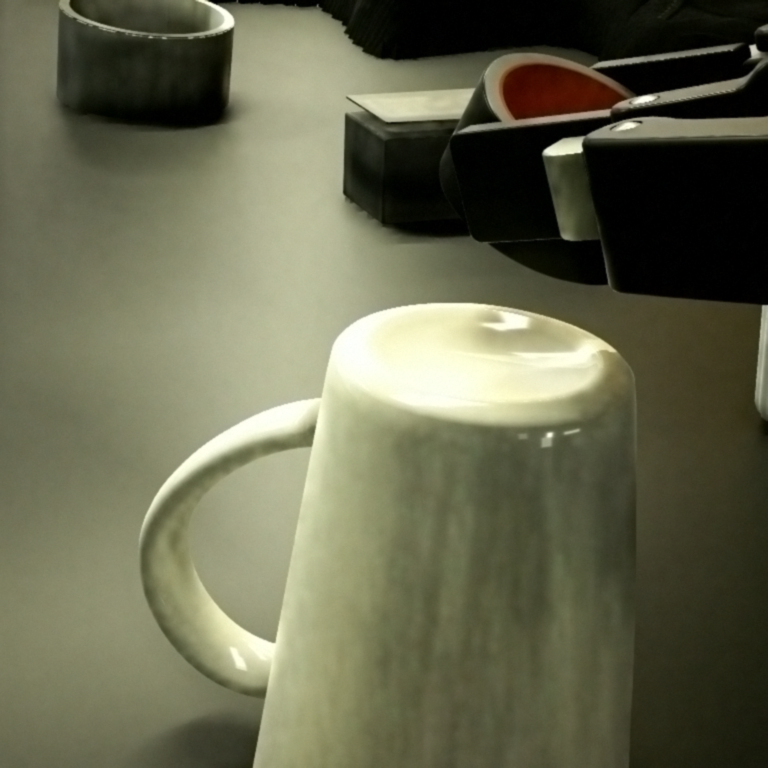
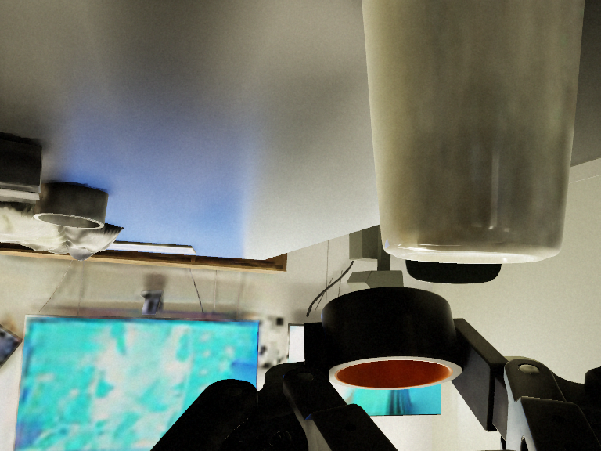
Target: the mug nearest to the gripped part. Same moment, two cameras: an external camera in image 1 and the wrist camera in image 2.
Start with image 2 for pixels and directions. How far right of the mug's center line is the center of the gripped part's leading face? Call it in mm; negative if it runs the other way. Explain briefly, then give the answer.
Leading end at (384, 312), mug at (465, 258)
Gap along the axis ≈ 21.0 mm
Pushed straight on, it lands at (385, 255)
Its miss has a component of 80.2 px left
Scale that way ≈ 2.81 px/mm
Offset = 80.2 / 2.81 = 28.5 mm
=> -28.5
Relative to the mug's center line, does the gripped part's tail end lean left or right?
Right
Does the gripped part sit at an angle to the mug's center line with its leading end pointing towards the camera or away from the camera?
Away
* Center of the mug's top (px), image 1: (484, 350)
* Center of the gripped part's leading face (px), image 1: (541, 210)
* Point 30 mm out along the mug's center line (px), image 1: (500, 204)
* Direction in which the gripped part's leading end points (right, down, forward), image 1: [-0.39, 0.70, 0.60]
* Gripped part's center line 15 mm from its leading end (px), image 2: (388, 352)
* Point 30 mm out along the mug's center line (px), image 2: (466, 342)
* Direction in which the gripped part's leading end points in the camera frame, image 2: [0.01, -0.84, 0.54]
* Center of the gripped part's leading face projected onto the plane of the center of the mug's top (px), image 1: (529, 305)
